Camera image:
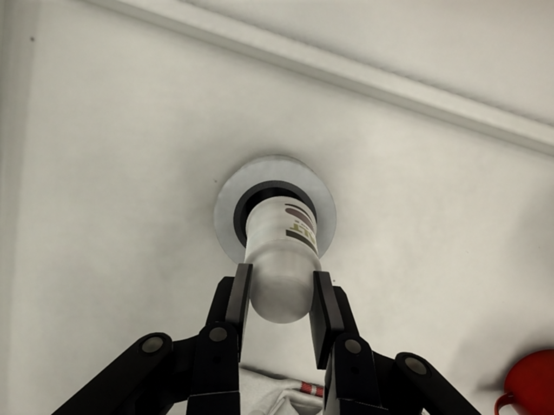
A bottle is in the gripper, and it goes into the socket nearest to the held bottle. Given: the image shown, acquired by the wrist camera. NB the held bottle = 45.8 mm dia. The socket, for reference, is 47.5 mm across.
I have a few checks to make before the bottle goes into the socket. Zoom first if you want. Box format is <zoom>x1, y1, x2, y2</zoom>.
<zoom>180, 140, 360, 320</zoom>
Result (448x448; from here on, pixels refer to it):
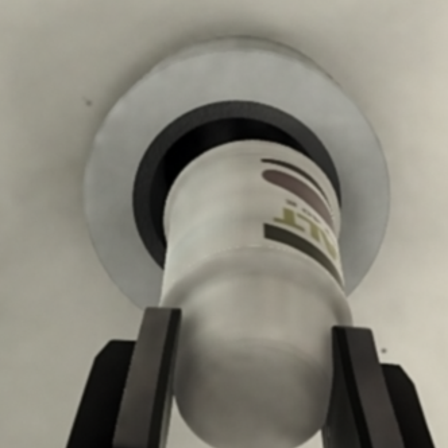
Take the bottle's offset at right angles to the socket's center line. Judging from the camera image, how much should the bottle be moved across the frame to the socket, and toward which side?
4.0 mm toward the left
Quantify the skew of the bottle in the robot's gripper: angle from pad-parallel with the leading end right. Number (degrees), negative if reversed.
-0.4
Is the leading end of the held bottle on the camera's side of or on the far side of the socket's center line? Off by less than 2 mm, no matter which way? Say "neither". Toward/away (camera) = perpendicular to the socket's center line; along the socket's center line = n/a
far side
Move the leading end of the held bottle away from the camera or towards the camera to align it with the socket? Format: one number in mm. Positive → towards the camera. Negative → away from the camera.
+2.4
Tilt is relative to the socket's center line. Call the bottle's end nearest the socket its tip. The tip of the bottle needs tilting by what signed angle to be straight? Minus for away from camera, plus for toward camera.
-9.7°
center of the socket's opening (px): (236, 203)
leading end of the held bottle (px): (251, 220)
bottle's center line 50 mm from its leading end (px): (254, 338)
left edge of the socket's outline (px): (149, 203)
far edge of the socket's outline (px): (237, 284)
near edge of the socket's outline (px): (236, 117)
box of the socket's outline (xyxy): [149, 118, 323, 283]
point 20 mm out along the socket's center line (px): (235, 227)
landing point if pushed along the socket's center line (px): (251, 211)
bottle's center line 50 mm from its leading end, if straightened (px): (254, 301)
